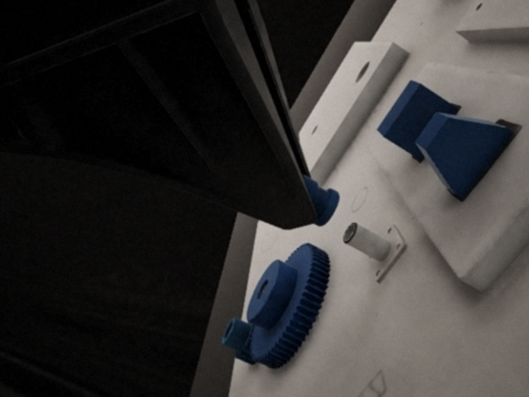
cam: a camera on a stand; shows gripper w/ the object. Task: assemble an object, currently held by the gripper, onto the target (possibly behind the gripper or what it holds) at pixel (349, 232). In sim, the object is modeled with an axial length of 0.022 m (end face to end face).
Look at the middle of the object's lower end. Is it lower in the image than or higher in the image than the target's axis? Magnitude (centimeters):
higher, 0.4 cm

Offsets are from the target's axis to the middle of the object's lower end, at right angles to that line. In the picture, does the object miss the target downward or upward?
It misses upward in the picture.

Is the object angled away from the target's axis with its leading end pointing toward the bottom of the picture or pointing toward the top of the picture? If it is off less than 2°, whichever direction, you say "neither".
neither

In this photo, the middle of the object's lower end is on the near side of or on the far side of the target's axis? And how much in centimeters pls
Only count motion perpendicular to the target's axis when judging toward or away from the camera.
far side, 0.2 cm

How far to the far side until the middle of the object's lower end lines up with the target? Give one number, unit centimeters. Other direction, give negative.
-0.2

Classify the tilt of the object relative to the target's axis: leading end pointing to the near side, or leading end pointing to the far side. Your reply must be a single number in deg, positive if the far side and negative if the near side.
1
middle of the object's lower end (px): [329, 209]
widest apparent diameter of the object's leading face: 39 px
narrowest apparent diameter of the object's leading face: 12 px
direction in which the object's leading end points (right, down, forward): [0.86, 0.47, 0.21]
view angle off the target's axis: 69°
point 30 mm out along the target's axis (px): [277, 192]
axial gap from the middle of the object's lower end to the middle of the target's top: 1.0 cm
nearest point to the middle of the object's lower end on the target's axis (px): [325, 219]
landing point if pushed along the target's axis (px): [352, 222]
